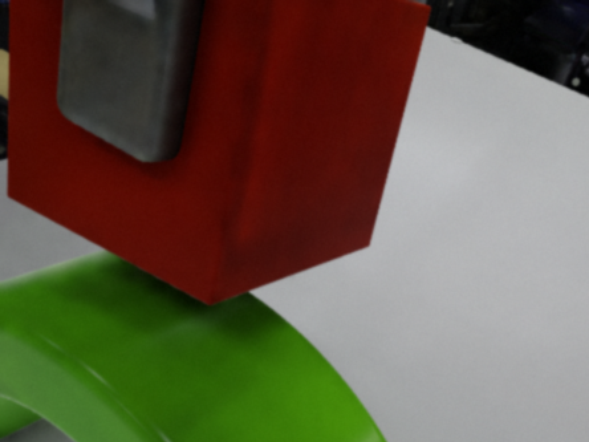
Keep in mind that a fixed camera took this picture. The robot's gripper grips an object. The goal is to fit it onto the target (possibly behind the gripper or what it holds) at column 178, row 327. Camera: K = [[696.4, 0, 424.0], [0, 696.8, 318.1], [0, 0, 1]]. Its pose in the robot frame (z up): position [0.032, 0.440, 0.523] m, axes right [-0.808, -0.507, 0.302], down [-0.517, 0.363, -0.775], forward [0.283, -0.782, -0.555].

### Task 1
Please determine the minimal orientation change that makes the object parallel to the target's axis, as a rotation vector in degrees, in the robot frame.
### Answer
[-7, -7, 0]
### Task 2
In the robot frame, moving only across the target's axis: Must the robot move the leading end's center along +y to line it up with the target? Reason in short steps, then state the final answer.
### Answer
Move right ≈ -2.0 mm, along [-0.74, -0.68, 0.00]
Move farther from the camera ≈ -22.6 mm, along [0.68, -0.74, 0.00]
y: -2.0 × -0.68 + -22.6 × -0.74 = 18.1 mm
So: yes
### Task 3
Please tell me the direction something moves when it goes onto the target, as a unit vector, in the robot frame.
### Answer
[0.00, 0.00, -1.00]
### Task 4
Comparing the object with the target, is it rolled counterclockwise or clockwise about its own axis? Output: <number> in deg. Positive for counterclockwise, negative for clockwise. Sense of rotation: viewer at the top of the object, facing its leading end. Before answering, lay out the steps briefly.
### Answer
Across its leading end, its midline runs from (116, 182) to (302, 272)
Matched to the target, that would run from (119, 181) to (300, 273)
So it's rolled about 2° counterclockwise
So: +2
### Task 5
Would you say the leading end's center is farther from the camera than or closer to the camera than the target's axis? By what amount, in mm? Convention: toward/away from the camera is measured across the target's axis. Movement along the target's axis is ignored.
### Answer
farther, 22.6 mm
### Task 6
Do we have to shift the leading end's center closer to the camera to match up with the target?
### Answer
yes
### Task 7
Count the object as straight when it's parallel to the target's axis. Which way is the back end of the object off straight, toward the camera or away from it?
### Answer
Away from the camera, by 10°.
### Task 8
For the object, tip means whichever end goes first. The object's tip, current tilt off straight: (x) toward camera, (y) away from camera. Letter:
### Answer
x
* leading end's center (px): (204, 224)
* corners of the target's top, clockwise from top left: (34, 334), (212, 262), (298, 321), (134, 414)
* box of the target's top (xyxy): [34, 262, 298, 414]
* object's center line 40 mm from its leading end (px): (232, 20)
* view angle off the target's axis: 51°
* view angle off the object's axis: 68°
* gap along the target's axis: 9.3 mm
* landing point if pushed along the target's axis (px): (198, 262)
